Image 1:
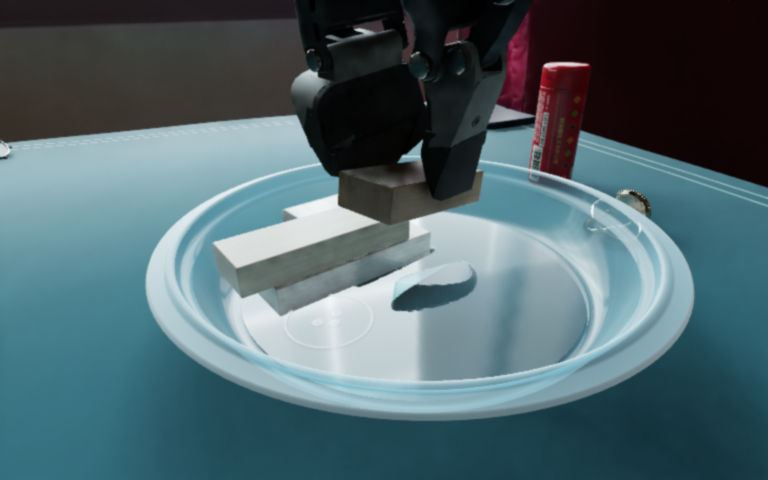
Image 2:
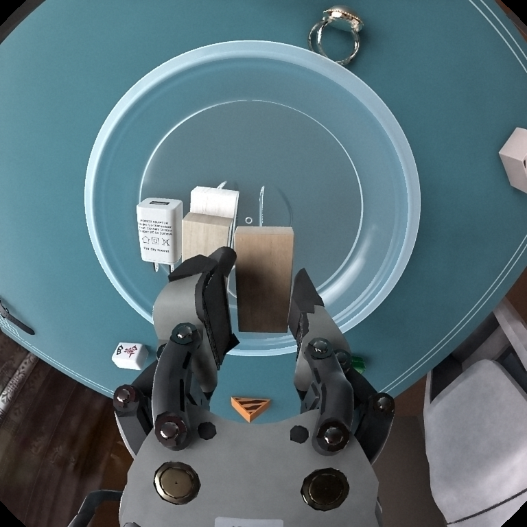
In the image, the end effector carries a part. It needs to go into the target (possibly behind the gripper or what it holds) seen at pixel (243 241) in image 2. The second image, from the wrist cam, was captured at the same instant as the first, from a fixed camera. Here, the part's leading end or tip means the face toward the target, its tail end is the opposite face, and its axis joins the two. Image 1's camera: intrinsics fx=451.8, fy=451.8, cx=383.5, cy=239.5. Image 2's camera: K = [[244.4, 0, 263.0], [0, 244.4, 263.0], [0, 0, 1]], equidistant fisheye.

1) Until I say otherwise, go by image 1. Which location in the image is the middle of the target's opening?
[411, 220]
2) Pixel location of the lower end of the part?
[412, 203]
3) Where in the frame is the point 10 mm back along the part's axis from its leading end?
[414, 180]
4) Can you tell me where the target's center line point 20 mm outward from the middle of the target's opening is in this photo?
[411, 180]
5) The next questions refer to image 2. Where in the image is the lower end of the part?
[263, 276]
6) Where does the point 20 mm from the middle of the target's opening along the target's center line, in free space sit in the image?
[240, 259]
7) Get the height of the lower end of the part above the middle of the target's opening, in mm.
16.0 mm
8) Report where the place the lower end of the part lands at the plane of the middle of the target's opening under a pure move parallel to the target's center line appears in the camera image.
[264, 262]
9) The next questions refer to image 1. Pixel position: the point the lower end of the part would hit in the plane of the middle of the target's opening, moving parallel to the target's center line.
[411, 237]
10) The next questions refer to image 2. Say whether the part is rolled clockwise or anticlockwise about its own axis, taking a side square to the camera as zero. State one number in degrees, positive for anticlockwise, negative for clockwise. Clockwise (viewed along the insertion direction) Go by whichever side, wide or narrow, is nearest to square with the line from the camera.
1
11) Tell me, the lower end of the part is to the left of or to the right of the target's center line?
right
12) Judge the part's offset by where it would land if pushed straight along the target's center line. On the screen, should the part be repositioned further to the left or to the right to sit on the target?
It should be repositioned further to the left.
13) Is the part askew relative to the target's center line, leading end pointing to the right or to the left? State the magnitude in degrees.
right, 1°
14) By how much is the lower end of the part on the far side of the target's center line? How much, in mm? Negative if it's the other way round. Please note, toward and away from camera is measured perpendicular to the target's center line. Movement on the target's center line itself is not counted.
12.6
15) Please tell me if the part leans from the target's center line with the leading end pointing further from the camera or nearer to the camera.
further
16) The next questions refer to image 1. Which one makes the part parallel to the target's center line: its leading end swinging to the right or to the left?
right
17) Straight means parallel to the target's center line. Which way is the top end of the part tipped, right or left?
It's tipped right.
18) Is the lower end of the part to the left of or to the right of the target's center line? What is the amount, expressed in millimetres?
right, 0.5 mm
